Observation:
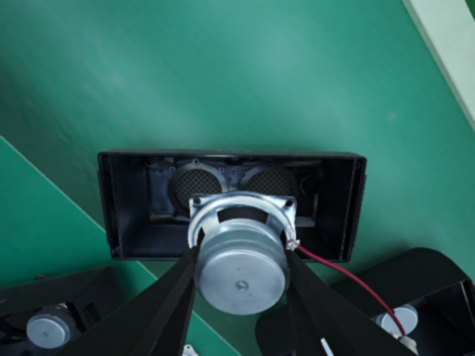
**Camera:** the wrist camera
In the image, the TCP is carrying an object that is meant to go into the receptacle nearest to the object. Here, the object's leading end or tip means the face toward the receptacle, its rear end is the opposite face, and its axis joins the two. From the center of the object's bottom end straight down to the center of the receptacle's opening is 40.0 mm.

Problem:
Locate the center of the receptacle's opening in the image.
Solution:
[232, 211]
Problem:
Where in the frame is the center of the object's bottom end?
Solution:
[241, 237]
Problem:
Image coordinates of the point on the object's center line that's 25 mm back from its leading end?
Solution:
[241, 268]
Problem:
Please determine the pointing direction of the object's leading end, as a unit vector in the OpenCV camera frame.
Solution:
[0.02, -0.34, 0.94]
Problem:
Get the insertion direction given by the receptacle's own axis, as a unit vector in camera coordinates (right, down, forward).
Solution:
[-0.01, -0.21, 0.98]
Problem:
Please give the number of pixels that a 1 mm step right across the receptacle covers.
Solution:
1.2
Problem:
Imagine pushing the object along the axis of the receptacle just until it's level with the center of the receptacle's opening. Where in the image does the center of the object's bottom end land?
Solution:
[240, 212]
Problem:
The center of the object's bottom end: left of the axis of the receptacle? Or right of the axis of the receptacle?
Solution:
Right
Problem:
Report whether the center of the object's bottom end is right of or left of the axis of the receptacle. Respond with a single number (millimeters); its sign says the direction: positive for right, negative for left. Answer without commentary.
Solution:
7
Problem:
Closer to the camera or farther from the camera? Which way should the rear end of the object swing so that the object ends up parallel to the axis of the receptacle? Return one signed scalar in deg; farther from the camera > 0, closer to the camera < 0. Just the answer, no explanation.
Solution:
-8
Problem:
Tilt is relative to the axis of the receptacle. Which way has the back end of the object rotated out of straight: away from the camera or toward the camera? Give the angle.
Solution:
Away from the camera, 8°
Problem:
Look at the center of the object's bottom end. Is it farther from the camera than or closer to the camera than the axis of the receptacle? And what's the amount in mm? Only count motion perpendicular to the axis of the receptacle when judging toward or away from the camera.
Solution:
1 mm farther
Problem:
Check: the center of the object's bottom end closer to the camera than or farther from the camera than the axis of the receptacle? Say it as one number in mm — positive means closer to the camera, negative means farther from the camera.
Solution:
-1
